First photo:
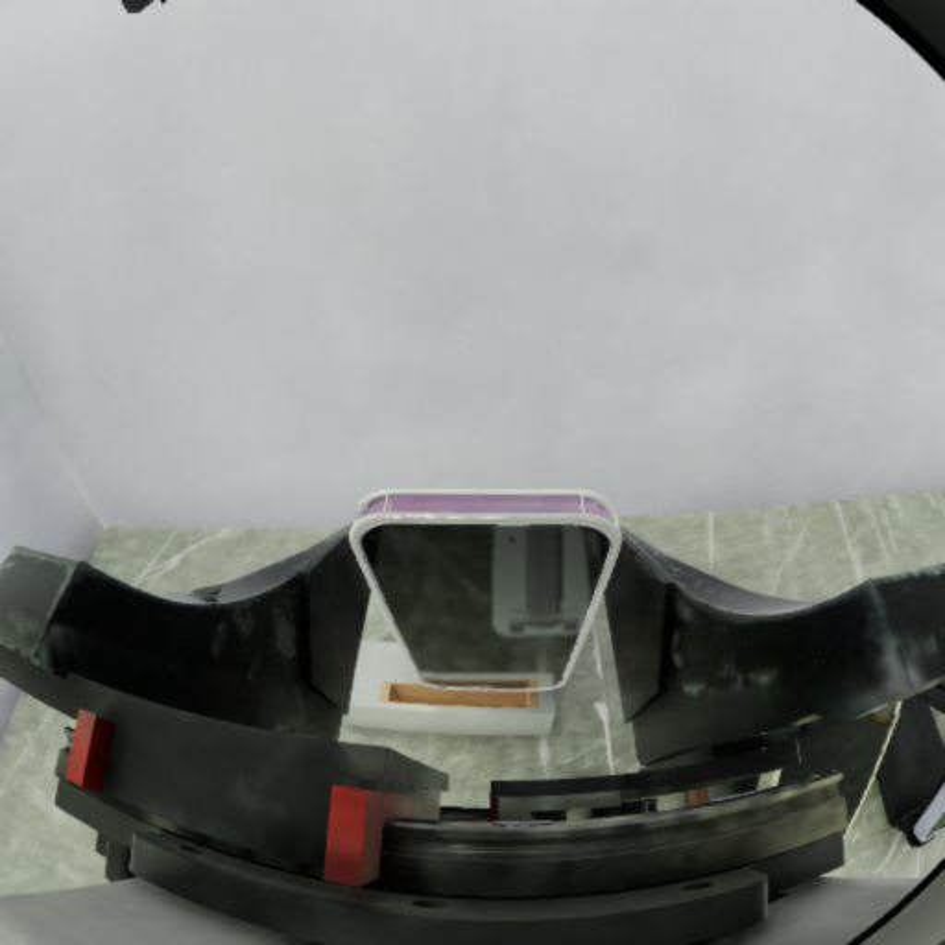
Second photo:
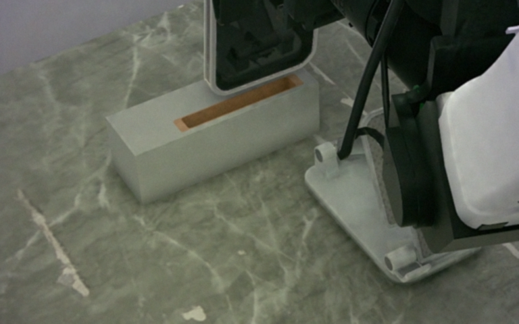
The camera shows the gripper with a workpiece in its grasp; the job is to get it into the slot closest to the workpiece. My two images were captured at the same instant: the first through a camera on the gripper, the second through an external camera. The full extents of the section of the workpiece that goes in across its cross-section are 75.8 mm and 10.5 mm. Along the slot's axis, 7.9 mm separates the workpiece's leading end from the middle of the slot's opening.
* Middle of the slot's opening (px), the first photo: (457, 696)
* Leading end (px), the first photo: (491, 682)
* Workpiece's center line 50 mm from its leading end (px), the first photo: (490, 649)
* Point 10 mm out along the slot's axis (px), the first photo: (456, 689)
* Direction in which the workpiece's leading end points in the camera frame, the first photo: [0.05, 0.68, 0.73]
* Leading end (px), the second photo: (260, 77)
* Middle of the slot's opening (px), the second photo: (239, 102)
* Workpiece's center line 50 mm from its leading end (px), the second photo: (263, 15)
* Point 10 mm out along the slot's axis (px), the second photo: (238, 89)
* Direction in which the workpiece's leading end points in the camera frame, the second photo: [-0.04, 0.69, 0.72]
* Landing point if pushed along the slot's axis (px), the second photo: (260, 87)
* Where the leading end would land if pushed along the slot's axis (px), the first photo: (492, 688)
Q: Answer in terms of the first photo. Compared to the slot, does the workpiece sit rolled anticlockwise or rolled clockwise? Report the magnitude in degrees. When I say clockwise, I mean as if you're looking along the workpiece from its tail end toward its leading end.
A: 0 degrees
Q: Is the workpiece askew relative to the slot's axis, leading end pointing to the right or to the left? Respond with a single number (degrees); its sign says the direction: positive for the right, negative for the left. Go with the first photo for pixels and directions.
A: -1
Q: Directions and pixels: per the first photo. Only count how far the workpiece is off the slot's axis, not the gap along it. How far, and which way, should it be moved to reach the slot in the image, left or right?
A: 19 mm left
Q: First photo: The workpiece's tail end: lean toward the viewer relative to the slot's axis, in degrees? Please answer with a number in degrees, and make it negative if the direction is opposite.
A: 6
